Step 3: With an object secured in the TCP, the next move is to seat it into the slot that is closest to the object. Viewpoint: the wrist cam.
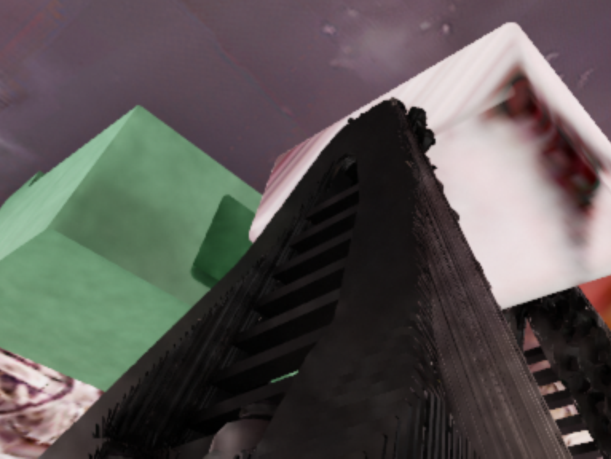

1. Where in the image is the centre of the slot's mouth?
[283, 279]
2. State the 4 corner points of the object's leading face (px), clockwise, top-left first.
[274, 155], [413, 259], [406, 343], [242, 240]
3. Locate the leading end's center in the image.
[342, 251]
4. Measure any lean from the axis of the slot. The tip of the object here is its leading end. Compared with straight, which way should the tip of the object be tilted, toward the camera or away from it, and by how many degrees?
Toward the camera, 3°
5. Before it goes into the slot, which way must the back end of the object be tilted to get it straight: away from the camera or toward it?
The back end must be tilted 3° away from the camera.
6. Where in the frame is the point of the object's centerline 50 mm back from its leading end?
[513, 176]
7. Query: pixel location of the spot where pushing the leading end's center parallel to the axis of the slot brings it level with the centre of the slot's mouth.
[242, 298]
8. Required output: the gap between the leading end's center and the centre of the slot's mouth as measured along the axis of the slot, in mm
37.1 mm
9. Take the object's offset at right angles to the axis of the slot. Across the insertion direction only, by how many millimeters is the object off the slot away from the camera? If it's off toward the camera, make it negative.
-16.2 mm
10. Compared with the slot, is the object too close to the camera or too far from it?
Too close
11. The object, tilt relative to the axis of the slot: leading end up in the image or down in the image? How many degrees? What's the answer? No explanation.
up, 1°
